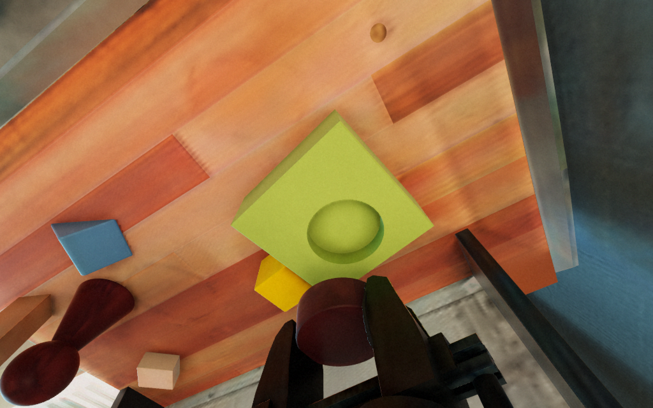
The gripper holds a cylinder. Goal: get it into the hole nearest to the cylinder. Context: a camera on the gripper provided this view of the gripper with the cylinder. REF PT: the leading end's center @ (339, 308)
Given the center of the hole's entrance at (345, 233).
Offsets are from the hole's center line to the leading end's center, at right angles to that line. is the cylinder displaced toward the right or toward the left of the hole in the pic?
toward the left
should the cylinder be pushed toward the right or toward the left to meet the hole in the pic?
toward the right
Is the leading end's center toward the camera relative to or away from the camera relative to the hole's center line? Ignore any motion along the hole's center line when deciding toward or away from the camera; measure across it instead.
Away
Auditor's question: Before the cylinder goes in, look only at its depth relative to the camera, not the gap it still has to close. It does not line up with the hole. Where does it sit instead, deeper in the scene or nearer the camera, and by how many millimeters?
Deeper in the scene, 21.3 mm
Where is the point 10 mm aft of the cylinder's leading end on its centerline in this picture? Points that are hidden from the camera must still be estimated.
(341, 326)
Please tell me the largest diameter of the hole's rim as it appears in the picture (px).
77
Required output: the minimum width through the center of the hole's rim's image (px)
64
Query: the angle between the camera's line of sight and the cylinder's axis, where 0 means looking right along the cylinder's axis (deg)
49.6
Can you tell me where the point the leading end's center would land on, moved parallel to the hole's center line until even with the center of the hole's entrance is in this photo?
(335, 266)
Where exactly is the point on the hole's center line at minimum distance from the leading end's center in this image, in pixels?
(352, 272)
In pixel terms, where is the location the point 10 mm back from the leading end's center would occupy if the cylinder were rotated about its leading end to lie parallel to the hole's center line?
(341, 325)
